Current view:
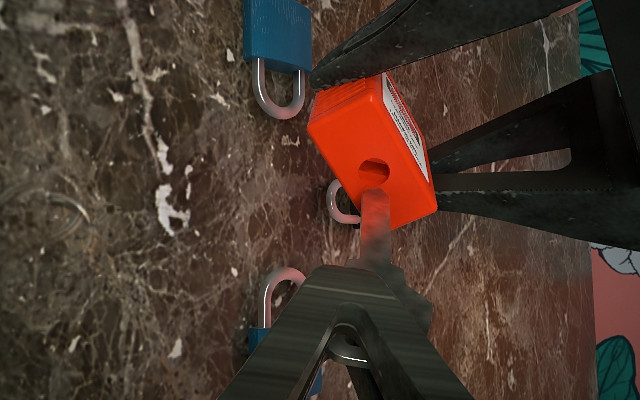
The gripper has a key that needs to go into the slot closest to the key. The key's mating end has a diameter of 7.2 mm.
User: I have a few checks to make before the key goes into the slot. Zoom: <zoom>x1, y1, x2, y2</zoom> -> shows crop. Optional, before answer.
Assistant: <zoom>310, 120, 460, 270</zoom>
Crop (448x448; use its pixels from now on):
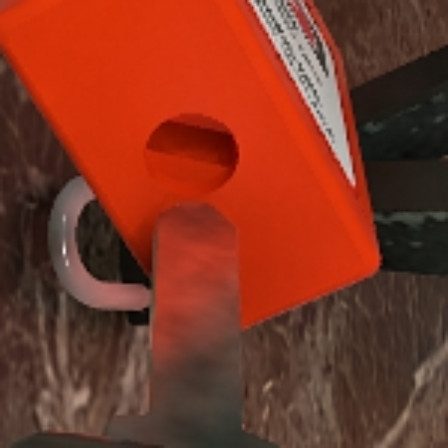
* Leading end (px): (196, 211)
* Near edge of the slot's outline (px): (191, 113)
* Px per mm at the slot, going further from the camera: 9.9
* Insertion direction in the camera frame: [0.09, -0.53, 0.84]
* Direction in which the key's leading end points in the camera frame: [0.09, -0.58, 0.81]
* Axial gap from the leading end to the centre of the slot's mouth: 1.6 mm
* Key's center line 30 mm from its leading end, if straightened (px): (197, 422)
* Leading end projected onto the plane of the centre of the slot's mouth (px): (196, 202)
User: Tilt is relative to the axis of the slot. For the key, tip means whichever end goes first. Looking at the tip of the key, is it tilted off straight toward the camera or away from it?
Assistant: Toward
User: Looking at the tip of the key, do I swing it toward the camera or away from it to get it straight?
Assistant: Away
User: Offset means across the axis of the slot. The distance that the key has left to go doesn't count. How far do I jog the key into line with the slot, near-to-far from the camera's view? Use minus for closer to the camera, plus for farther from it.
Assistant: -4.8 mm
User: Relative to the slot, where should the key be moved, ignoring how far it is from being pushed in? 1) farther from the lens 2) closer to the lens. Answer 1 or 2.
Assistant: 2
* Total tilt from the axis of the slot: 4 degrees
